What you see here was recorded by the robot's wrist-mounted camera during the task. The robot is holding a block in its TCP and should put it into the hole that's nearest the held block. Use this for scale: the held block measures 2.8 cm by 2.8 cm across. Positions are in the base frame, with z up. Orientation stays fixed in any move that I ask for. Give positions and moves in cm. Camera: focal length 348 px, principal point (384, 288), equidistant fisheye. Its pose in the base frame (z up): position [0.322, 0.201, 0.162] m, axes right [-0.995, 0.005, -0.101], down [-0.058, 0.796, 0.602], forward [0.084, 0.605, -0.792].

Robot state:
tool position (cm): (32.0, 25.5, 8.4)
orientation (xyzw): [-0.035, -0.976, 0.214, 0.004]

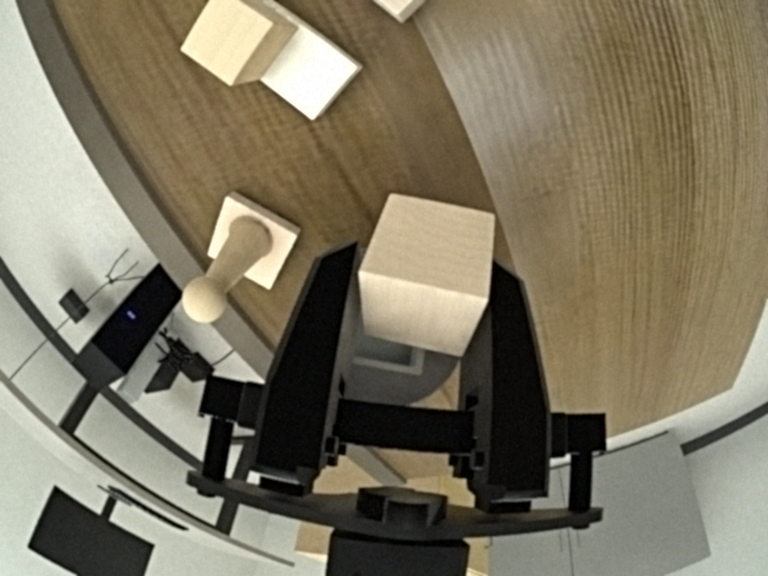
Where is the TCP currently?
(32.0, 25.5, 8.4)
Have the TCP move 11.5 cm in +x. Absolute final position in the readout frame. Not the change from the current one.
(43.5, 25.5, 8.4)
